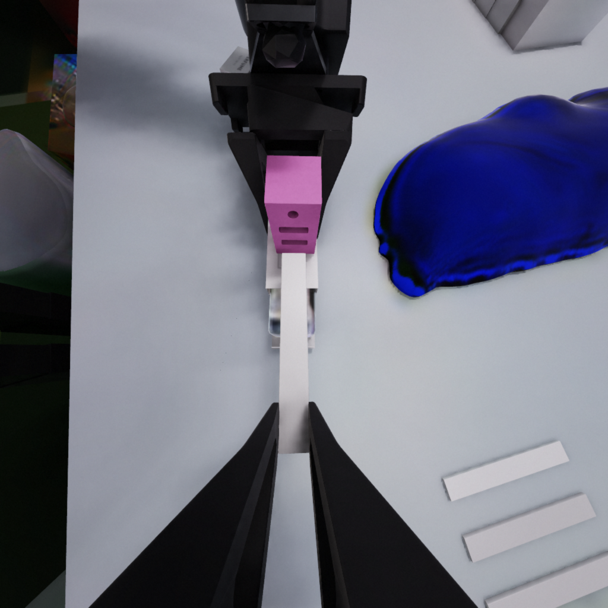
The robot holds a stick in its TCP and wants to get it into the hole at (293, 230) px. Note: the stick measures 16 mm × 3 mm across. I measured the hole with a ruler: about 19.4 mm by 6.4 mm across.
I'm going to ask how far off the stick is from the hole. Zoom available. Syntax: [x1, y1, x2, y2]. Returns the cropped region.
[190, 200, 360, 370]
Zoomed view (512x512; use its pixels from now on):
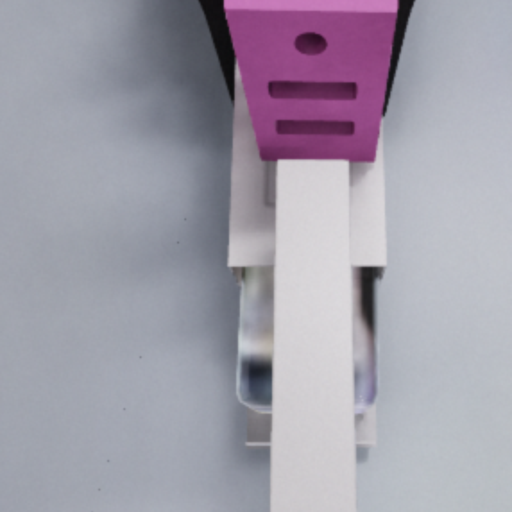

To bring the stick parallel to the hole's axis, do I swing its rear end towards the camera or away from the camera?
Away

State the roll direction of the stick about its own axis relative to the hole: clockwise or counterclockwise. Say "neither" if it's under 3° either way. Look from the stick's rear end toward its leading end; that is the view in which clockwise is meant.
neither

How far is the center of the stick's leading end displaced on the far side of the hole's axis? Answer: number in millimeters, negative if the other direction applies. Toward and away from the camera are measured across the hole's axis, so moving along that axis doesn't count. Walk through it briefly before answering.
Leading end at [313, 162], hole at [313, 90]
Gap along the axis ≈ 14.2 mm
Pushed straight in, it lands at [314, 105]
Its miss has a component of 14.8 px away from the camera
Scale that way ≈ 2.66 px/mm
Offset = 14.8 / 2.66 = 5.6 mm
Answer: 5.6
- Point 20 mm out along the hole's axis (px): [311, 174]
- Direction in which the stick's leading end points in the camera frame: [-0.02, -0.96, 0.30]
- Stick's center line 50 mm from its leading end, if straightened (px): [309, 389]
